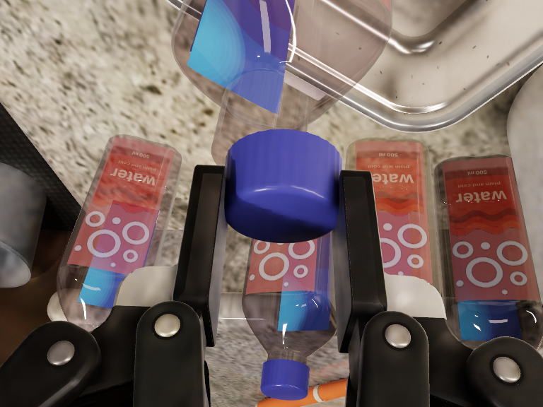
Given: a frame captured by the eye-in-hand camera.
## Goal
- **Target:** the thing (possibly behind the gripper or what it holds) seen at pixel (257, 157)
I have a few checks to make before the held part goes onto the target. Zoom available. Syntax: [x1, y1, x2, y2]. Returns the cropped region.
[130, 20, 420, 310]
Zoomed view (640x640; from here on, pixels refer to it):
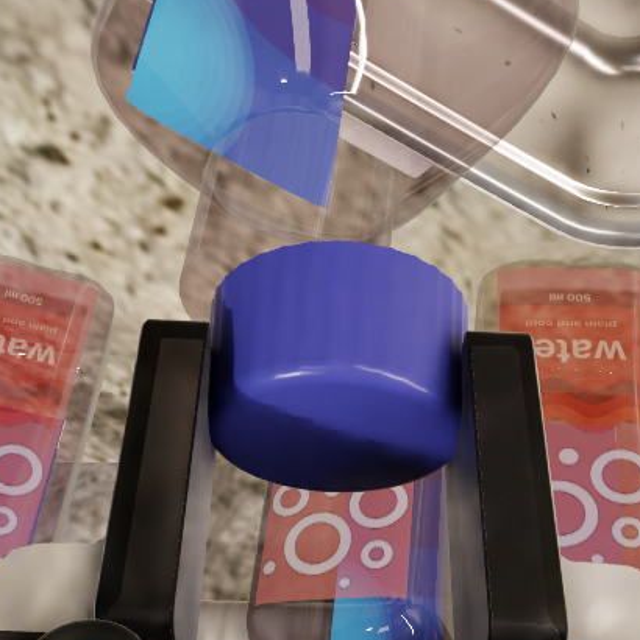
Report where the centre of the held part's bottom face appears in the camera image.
x=338, y=318
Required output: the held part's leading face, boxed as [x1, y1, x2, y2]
[210, 240, 468, 383]
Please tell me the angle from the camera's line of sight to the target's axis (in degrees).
49.9 degrees
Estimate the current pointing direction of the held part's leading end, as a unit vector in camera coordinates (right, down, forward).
[0.04, -0.87, 0.49]
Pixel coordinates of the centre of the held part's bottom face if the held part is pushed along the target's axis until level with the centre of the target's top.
x=341, y=299
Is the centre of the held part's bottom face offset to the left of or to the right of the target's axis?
Right
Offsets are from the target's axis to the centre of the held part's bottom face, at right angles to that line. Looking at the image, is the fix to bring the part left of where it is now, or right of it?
The fix is to bring it left.
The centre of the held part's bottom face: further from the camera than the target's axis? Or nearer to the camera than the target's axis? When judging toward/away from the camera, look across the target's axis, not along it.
Nearer
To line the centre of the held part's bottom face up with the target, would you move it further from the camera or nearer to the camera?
Further
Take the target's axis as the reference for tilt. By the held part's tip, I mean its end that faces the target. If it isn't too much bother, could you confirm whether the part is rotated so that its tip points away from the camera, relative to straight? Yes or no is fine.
No
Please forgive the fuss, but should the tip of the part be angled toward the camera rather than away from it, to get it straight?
No
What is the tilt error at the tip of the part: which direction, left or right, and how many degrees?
Left, 4.4°
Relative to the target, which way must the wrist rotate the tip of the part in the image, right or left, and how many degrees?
Right, 4.4 degrees
